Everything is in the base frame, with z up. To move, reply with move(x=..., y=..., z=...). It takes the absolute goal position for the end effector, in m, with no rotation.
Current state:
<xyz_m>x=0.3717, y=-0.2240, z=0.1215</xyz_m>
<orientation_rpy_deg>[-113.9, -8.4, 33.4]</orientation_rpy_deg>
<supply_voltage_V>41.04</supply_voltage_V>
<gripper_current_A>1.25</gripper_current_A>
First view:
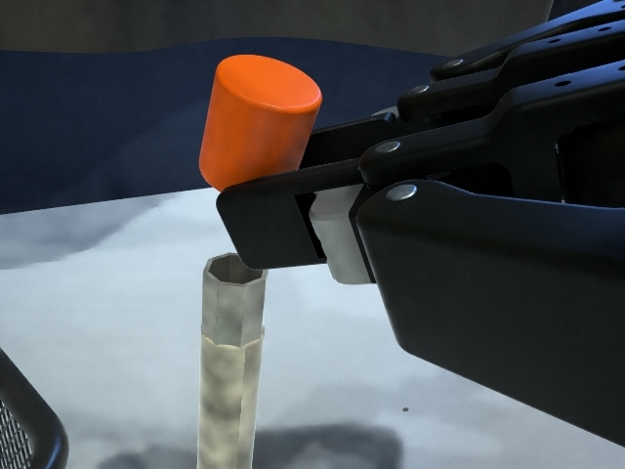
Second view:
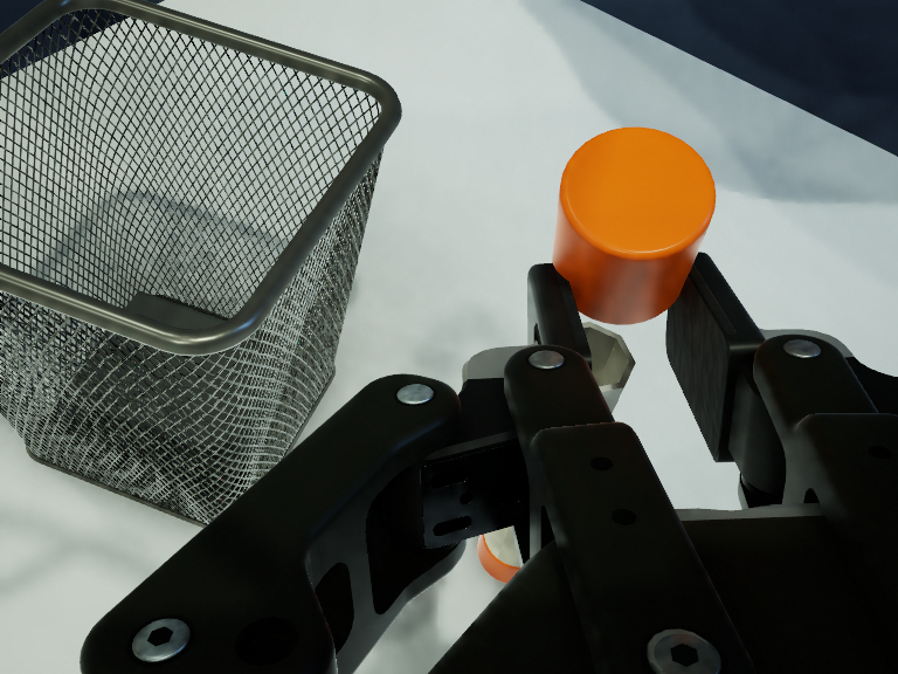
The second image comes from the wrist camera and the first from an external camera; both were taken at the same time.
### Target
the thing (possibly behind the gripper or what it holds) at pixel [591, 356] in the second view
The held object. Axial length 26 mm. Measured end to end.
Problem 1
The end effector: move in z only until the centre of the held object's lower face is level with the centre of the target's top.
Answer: move(x=0.3717, y=-0.2240, z=0.0908)
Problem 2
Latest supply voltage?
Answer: 41.04 V
